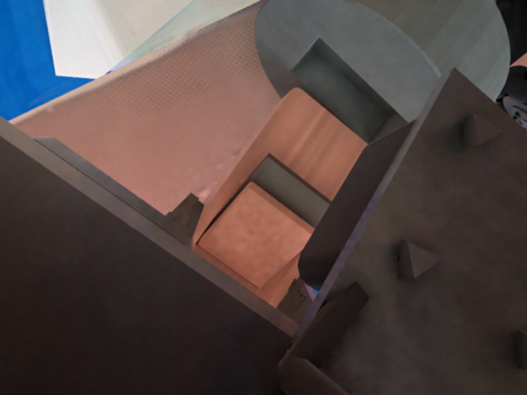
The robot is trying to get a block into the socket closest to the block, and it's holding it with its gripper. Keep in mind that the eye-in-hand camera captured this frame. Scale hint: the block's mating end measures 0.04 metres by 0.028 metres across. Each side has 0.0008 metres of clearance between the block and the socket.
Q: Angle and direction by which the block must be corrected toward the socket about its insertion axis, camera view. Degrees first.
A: 2° counterclockwise
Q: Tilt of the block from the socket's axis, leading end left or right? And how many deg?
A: 5 deg left
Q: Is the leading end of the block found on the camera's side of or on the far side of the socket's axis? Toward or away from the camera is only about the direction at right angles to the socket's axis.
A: Far side
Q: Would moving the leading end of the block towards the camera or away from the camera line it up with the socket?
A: Towards
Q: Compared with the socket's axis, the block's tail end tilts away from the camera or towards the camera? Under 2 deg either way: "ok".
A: ok
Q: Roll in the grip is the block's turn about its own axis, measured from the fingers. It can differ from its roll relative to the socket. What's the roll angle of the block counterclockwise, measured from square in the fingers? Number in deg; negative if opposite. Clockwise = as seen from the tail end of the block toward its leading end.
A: -1
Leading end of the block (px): x=321, y=128
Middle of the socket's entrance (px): x=345, y=96
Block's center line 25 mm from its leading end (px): x=288, y=177
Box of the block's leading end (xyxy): [271, 84, 377, 164]
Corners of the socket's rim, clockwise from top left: x=318, y=36, x=411, y=125, x=367, y=144, x=289, y=71
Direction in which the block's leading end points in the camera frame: [0.55, -0.80, 0.25]
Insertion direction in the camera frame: [0.62, -0.75, 0.23]
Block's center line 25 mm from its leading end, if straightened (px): x=283, y=174
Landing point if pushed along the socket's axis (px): x=327, y=120
